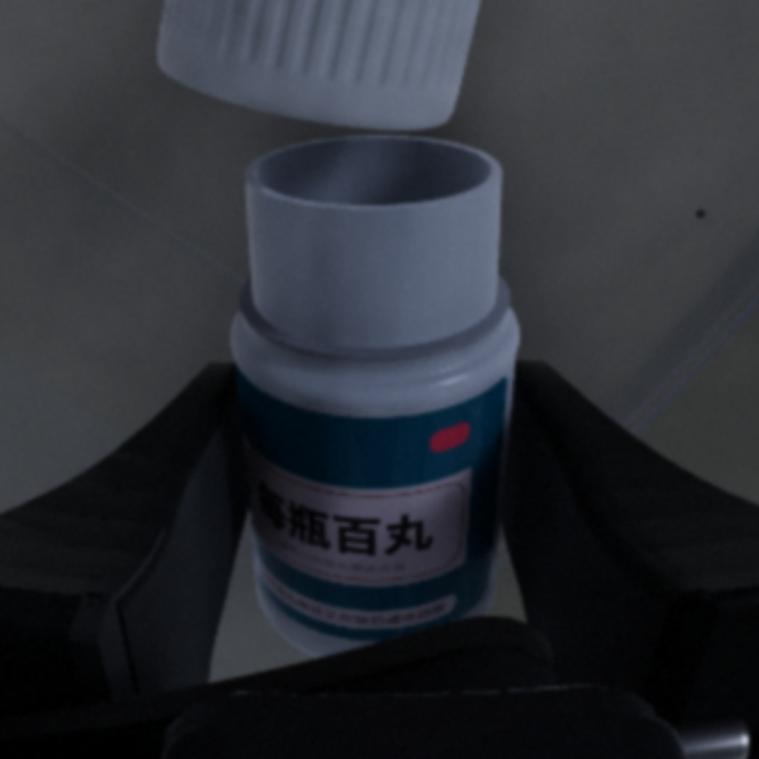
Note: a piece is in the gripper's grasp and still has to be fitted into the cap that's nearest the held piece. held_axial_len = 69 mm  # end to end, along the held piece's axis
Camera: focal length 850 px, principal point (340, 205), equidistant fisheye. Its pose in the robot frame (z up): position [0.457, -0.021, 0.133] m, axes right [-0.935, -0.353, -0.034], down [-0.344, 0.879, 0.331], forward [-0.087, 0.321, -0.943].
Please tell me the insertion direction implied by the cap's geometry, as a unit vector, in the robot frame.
[0.16, -0.99, 0.00]
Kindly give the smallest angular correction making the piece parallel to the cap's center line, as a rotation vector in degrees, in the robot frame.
[0, 0, -13]
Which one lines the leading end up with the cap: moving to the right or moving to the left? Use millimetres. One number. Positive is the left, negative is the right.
10.1
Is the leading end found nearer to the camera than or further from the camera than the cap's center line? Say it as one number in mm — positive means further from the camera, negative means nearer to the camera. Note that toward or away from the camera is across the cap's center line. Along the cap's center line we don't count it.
-1.5
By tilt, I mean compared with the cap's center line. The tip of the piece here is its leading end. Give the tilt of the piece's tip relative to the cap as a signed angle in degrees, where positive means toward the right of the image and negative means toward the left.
-13°
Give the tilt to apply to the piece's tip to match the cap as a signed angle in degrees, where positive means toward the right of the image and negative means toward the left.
+13°
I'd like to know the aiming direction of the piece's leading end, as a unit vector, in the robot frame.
[0.38, -0.93, 0.00]
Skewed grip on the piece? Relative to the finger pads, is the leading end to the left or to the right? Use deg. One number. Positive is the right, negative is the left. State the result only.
-1
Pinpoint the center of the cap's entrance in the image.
(304, 83)
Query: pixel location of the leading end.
(373, 167)
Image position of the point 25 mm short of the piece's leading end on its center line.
(375, 350)
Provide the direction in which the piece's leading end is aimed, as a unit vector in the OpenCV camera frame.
[-0.02, -0.95, -0.33]
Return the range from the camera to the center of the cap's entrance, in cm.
10.2 cm
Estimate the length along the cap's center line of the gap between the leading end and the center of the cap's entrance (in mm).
8.0 mm
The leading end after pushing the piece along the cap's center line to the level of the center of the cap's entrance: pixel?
(387, 103)
